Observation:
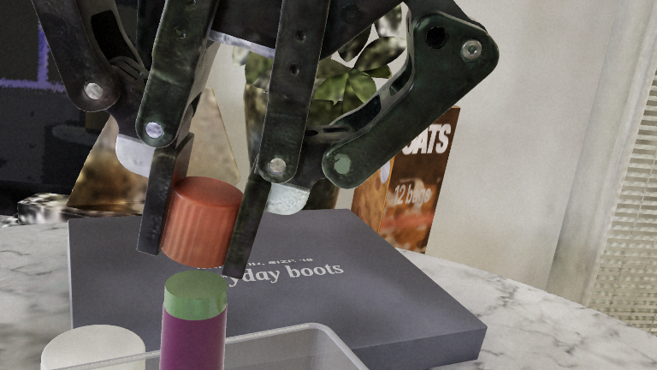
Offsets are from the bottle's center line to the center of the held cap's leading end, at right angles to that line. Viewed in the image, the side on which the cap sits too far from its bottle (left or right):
Left

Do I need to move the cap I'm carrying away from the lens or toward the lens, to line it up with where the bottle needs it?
I need to move it toward the lens.

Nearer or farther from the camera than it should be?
farther

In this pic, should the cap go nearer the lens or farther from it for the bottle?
Nearer

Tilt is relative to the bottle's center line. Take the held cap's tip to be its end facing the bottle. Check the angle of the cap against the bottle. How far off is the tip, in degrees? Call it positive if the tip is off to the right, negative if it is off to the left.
-10°

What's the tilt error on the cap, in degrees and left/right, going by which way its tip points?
10° left

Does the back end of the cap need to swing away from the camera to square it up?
Yes

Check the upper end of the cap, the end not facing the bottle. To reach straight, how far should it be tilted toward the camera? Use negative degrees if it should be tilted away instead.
-5°
